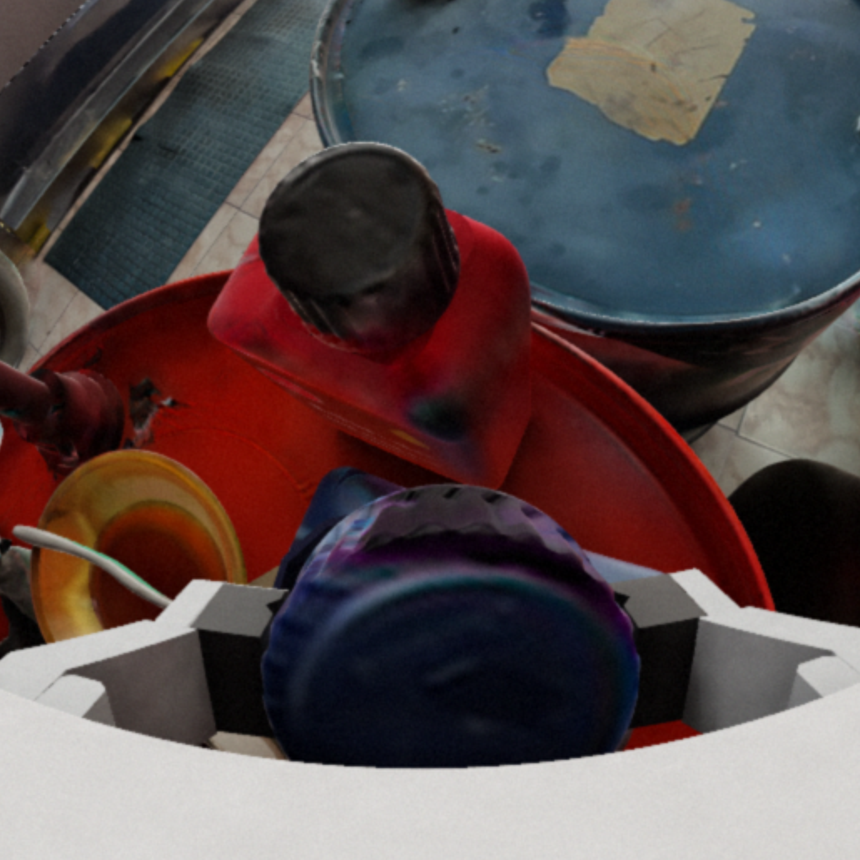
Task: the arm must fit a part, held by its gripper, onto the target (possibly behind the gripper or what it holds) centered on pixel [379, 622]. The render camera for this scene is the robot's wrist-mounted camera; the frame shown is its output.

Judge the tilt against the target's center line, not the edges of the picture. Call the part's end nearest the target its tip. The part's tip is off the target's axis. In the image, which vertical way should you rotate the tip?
Down
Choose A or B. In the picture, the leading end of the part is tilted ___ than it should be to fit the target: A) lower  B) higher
B
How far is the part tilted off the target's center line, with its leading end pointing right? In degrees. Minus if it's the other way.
-9
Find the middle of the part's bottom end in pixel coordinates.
[447, 629]
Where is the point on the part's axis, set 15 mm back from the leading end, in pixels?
[450, 668]
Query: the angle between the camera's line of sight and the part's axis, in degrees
22
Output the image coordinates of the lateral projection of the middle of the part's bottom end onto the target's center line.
[366, 628]
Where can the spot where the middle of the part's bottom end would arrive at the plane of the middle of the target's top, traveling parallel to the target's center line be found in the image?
[453, 623]
